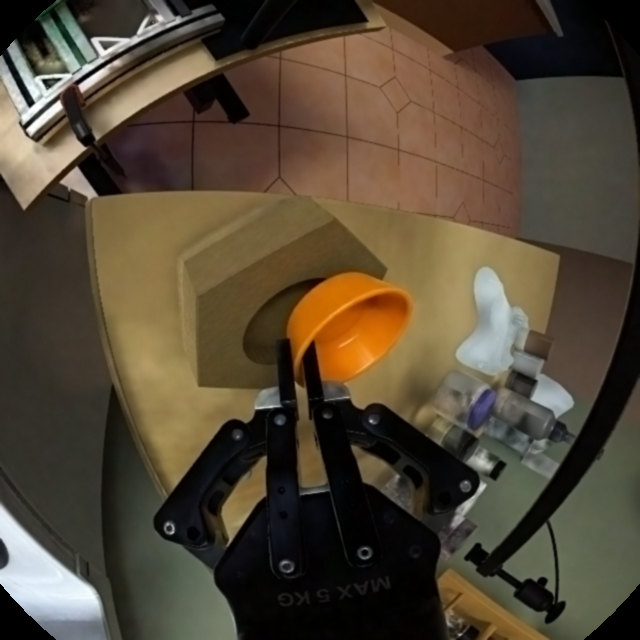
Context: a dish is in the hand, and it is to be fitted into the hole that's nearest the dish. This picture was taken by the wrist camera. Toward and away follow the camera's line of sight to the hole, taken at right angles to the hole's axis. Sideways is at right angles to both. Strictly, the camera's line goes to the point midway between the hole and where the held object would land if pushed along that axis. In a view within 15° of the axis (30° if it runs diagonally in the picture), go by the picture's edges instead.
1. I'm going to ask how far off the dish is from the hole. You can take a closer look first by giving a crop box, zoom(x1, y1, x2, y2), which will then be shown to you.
zoom(190, 190, 480, 480)
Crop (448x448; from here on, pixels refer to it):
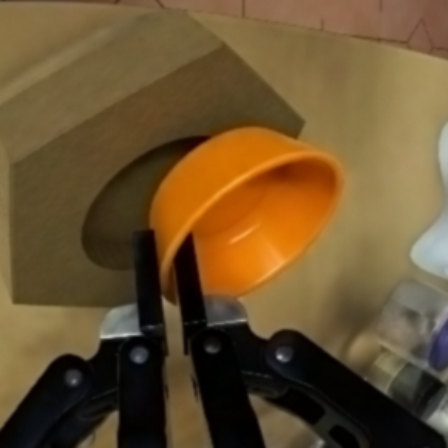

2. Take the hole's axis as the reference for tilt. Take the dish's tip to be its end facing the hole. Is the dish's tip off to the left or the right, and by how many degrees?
The right, 2°

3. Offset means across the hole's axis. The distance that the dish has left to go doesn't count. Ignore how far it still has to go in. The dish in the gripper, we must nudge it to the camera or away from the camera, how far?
Away from the camera, 4.5 mm.

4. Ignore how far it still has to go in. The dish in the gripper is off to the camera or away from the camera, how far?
To the camera, 4.5 mm.

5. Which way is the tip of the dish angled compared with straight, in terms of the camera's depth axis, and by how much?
Away from the camera, 3°

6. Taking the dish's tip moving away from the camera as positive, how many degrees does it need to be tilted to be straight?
-3°

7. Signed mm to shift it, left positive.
21.6 mm

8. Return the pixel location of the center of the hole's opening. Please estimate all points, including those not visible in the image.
(165, 210)

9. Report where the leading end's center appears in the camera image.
(219, 189)

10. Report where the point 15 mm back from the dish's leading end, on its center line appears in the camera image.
(240, 216)

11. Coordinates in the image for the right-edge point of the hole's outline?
(237, 154)

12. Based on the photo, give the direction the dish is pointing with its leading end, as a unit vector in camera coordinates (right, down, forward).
[-0.49, -0.67, 0.56]

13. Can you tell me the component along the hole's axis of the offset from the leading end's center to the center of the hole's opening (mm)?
10.6

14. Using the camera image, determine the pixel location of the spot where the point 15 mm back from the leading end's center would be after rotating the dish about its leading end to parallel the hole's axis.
(242, 216)

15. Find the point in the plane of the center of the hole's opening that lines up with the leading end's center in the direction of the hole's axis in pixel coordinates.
(204, 171)
